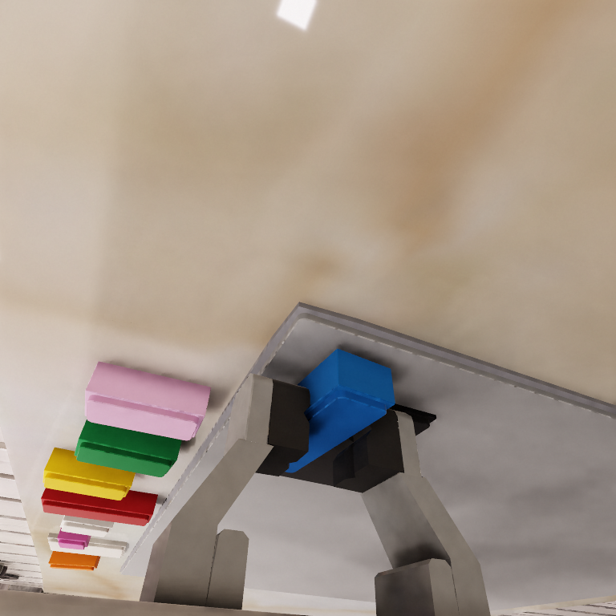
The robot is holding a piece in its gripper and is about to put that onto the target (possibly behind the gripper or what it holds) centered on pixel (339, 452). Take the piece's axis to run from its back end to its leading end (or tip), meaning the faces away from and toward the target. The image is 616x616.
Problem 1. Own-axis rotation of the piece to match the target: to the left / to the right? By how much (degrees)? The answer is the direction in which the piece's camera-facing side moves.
left, 5.7°
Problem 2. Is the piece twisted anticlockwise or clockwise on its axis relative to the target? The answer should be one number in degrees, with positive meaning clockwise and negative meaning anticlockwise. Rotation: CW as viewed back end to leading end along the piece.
+5.7
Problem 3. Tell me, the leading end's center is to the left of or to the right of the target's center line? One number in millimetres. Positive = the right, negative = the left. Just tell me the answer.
-8.1
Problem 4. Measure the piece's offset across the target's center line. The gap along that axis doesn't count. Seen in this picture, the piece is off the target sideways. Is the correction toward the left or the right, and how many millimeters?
Toward the right, 8.1 mm
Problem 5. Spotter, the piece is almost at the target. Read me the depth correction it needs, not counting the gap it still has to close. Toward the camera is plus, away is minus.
-35.2 mm
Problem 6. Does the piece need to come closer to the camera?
No.
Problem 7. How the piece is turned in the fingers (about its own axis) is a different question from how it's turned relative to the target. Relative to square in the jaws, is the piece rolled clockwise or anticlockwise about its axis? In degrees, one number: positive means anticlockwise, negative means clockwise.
-5.9
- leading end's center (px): (313, 401)
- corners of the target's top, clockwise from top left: (265, 473), (344, 401), (433, 425), (336, 487)
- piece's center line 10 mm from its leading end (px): (312, 435)
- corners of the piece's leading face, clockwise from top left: (250, 427), (337, 348), (391, 368), (295, 439)
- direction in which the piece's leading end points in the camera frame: [0.02, -0.75, 0.67]
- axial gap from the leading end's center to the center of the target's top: 0.3 mm
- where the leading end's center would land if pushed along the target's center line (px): (313, 400)
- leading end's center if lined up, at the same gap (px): (339, 453)
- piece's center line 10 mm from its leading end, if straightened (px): (312, 435)
